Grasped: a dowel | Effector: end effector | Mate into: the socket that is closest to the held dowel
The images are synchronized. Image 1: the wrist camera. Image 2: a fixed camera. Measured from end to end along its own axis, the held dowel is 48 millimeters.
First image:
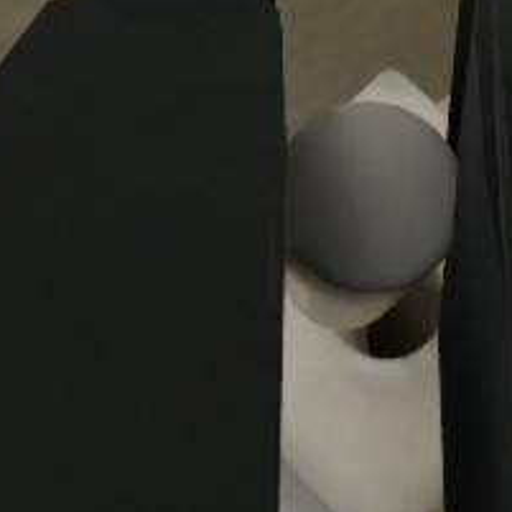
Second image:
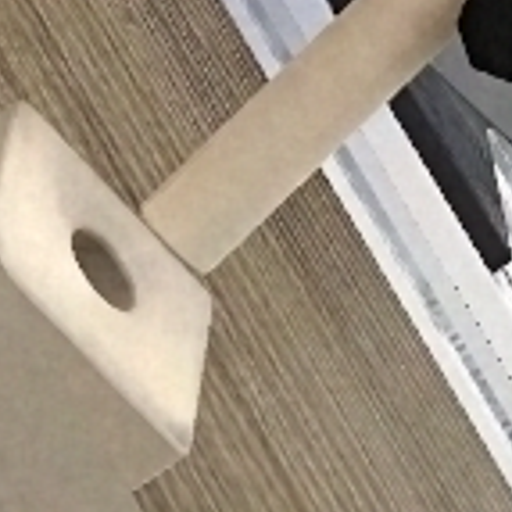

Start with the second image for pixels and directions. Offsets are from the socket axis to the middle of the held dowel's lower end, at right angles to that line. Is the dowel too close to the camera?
Yes.
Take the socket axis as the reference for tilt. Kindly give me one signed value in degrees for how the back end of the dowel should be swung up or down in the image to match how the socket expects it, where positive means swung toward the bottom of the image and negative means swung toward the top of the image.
+8°
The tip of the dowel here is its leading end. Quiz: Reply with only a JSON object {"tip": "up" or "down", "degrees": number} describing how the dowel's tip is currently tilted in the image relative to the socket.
{"tip": "down", "degrees": 8}
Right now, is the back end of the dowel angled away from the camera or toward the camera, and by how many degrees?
Away from the camera, 12 degrees
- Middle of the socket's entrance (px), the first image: (385, 299)
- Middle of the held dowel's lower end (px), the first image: (341, 269)
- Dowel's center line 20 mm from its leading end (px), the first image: (349, 246)
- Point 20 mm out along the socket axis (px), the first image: (340, 244)
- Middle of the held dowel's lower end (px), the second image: (171, 241)
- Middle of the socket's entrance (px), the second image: (106, 268)
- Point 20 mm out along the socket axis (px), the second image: (259, 157)
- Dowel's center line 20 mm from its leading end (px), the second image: (318, 101)
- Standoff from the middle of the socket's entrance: 8.1 mm
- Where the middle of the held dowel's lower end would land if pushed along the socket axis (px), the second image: (110, 286)
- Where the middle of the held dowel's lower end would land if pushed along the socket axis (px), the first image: (359, 289)
